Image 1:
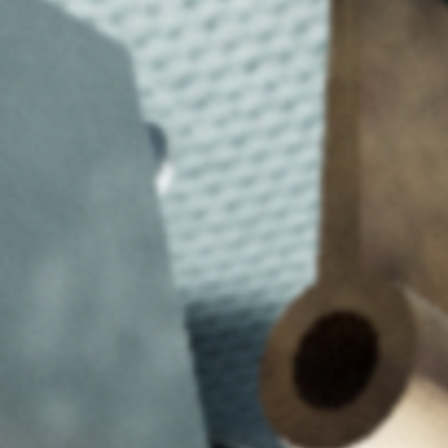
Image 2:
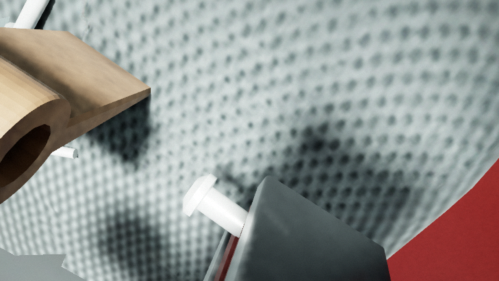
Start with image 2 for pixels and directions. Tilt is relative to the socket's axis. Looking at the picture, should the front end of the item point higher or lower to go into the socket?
lower
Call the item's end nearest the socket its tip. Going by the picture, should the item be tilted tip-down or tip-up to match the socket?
tip-down
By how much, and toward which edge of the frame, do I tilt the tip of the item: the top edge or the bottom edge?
3° toward the bottom edge
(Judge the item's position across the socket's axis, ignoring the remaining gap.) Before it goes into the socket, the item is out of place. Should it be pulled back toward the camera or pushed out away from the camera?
Pulled back
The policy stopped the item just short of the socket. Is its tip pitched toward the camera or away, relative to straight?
Its tip is pitched away from the camera.
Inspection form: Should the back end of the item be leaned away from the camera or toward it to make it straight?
The back end should be leaned 7° away from the camera.
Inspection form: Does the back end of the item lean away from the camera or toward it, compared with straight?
The back end leans 7° toward the camera.
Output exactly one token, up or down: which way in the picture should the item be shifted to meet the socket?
down
